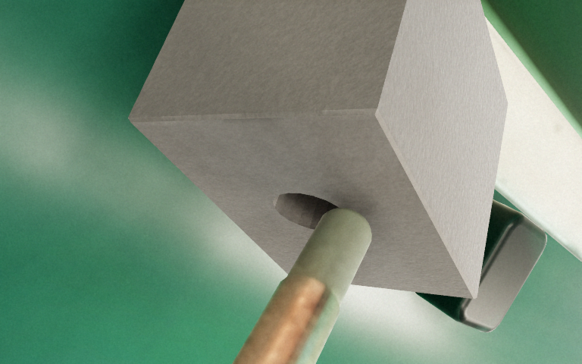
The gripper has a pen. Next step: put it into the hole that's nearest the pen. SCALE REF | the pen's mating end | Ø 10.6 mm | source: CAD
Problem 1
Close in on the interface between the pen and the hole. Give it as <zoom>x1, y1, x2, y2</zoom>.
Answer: <zoom>190, 34, 520, 364</zoom>
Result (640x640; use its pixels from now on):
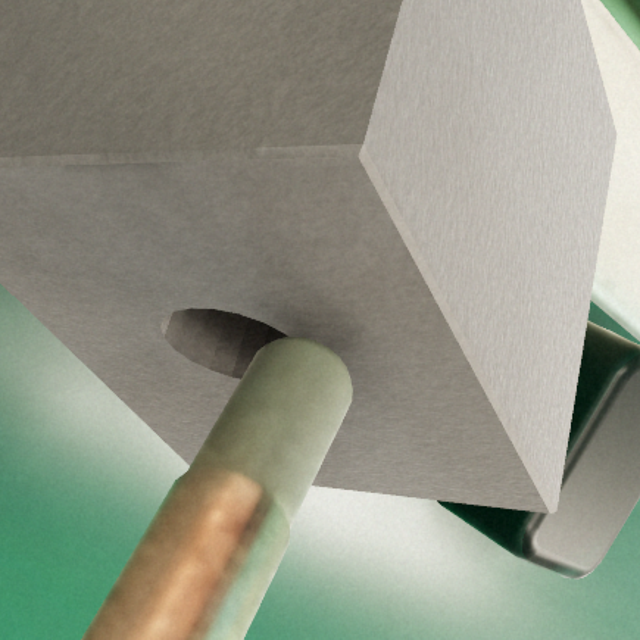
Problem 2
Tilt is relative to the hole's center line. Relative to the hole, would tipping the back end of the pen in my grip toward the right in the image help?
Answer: Yes
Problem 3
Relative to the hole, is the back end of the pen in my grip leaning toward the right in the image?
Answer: No
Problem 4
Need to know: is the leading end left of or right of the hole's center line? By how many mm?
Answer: 7 mm right
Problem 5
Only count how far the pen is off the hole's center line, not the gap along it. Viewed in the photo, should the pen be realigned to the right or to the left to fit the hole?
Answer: Left
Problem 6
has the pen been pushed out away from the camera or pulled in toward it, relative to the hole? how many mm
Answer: pulled in toward the camera, 10 mm
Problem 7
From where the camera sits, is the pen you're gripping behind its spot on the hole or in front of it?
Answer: In front
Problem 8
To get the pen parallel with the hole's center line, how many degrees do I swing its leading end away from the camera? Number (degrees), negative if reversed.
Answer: -19.1
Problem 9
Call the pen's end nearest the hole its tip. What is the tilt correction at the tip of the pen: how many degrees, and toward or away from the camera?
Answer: 19.1° toward the camera
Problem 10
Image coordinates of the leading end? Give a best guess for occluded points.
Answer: (307, 371)
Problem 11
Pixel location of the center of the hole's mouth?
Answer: (234, 347)
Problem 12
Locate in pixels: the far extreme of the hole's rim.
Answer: (228, 376)
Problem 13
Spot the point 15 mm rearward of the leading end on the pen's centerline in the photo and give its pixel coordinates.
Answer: (244, 487)
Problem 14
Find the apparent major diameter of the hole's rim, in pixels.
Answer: 154
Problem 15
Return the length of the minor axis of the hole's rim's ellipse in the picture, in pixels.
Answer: 62
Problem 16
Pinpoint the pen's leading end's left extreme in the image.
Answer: (258, 350)
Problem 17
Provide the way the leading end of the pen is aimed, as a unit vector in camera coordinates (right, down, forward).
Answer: [0.41, -0.60, 0.68]
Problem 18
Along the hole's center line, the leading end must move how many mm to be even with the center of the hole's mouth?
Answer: 4 mm
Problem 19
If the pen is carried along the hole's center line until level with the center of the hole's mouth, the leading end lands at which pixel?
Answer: (318, 329)
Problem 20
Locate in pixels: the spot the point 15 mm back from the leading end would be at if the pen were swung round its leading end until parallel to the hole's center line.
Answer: (265, 524)
